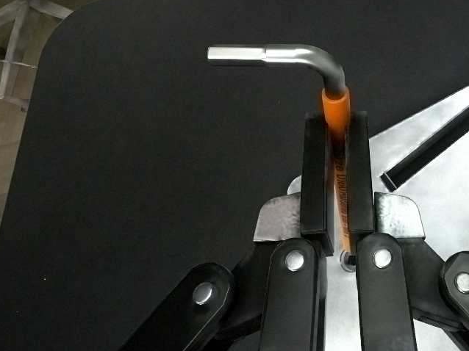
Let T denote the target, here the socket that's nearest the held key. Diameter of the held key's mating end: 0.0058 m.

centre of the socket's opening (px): (350, 259)
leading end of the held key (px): (351, 251)
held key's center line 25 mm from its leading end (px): (349, 236)
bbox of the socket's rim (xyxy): [340, 248, 360, 271]
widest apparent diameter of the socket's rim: 23 px
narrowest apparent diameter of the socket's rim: 20 px
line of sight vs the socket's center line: 15°
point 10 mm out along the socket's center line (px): (346, 260)

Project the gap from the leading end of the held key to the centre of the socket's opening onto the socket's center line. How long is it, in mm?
Hard to tell when looking along the axis: about 0 to 8 mm. A side view would settle it.
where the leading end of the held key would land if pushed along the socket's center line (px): (352, 251)

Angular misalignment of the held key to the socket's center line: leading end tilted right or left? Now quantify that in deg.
12° left

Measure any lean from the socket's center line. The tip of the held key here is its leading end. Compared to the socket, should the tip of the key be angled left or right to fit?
Right.

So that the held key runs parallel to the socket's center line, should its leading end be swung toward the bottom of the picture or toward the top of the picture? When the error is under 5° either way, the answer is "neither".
up

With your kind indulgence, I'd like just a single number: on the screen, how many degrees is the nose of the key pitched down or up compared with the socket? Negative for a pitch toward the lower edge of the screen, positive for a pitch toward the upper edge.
-17°

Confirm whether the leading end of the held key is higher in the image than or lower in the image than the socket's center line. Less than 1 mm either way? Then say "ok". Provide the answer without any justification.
higher

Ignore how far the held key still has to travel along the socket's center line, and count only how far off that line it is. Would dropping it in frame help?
Yes
